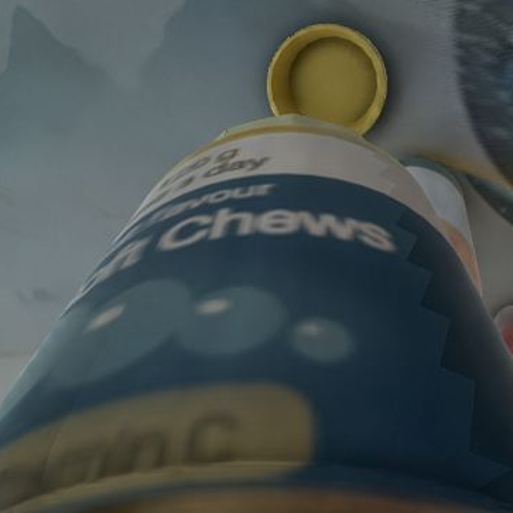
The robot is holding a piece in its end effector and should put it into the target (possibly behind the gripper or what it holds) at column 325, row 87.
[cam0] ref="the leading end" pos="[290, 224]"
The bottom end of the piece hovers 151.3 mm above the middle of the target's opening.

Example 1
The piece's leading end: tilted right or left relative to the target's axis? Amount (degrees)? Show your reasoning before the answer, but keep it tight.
Leading end at [290, 224]
50 mm back along its center line: [284, 382]
If it were straight, that would be at [204, 347]
The difference has a component of 75.6 px right
At about 6.62 px/mm, that's 75.6 / 6.62 = 11.4 mm
Its back end leans asin(11.4 / 50) = 13° that way, so its leading end points left
=> Left, 13 degrees
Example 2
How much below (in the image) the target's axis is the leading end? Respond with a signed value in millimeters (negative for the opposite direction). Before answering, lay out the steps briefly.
Leading end at [290, 224], target at [325, 87]
Gap along the axis ≈ 151.3 mm
Pushed straight in, it lands at [365, 118]
Its miss has a component of 30.4 px down in the image
Scale that way ≈ 1.99 px/mm
Offset = 30.4 / 1.99 = 15.3 mm
=> +15.3
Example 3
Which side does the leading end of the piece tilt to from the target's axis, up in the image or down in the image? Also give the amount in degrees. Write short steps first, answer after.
Leading end at [290, 224]
50 mm back along its center line: [284, 382]
If it were straight, that would be at [204, 347]
The difference has a component of 33.3 px down in the image
At about 5.97 px/mm, that's 33.3 / 5.97 = 5.6 mm
Its back end leans asin(5.6 / 50) = 6° that way, so its leading end points up in the image
=> Up, 6 degrees
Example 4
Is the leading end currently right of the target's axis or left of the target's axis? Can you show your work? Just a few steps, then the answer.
Leading end at [290, 224], target at [325, 87]
Gap along the axis ≈ 151.3 mm
Pushed straight in, it lands at [365, 118]
Its miss has a component of 40.4 px right
Scale that way ≈ 1.97 px/mm
Offset = 40.4 / 1.97 = 20.5 mm
=> Right
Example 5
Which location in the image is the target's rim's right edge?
[381, 88]
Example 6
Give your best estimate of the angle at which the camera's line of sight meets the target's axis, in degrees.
12 degrees
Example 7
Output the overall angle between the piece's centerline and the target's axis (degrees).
15 degrees
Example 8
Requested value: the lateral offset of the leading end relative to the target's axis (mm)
25.6 mm
